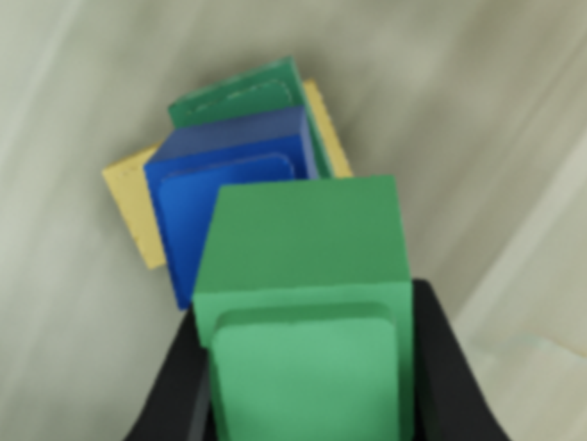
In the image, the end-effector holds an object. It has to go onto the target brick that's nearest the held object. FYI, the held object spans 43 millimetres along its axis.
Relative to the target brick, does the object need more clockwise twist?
No.

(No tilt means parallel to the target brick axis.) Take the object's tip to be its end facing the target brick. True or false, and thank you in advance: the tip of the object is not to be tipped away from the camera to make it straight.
False

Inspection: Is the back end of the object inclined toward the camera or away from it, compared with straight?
The back end is inclined 10.4° away from the camera.

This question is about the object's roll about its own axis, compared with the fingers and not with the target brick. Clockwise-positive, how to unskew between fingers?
+4.4°

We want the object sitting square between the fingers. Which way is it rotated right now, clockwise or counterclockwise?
Right now it's rotated counterclockwise, by 4.4°.

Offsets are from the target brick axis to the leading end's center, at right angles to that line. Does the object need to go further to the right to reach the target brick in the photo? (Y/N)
N
